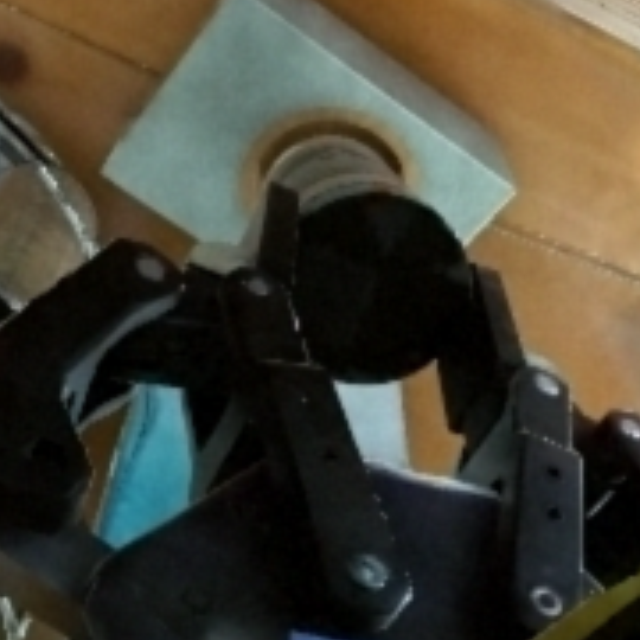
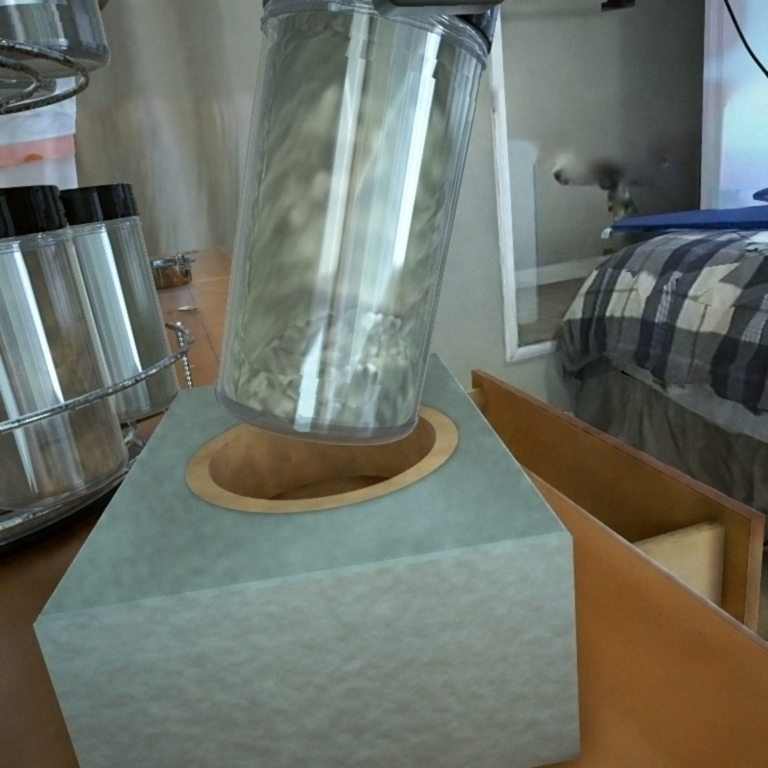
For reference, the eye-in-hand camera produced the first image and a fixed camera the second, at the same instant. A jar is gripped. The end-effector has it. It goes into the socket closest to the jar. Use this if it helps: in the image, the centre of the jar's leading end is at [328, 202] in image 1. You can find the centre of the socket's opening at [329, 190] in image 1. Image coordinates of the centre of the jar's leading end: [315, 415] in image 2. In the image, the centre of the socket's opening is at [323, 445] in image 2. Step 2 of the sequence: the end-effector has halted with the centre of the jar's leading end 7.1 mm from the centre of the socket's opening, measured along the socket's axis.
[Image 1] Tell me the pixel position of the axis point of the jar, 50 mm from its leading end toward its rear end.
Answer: [348, 244]
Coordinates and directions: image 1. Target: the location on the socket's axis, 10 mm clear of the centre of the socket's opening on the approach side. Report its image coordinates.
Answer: [329, 205]
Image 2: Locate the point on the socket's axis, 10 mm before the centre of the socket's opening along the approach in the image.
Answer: [316, 402]
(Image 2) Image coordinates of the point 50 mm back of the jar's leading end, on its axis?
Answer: [354, 176]
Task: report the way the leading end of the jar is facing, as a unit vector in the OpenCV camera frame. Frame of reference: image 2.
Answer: [-0.17, 0.97, 0.19]
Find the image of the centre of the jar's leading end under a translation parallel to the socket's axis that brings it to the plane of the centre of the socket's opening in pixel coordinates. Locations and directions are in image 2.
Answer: [320, 446]
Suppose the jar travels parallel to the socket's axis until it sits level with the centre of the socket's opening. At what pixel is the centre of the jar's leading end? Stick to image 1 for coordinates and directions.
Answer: [328, 191]
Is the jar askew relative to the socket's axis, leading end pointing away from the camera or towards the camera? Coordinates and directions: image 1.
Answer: Away
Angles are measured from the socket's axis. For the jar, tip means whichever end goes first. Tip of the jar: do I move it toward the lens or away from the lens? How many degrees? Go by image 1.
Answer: Toward the lens, 17°
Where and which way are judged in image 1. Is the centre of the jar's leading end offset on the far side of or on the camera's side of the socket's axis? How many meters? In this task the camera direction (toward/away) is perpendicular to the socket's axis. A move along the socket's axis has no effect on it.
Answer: Far side, 0.0005 m
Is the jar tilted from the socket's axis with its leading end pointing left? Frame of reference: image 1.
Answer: Yes
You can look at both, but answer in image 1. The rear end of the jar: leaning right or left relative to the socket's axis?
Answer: Right
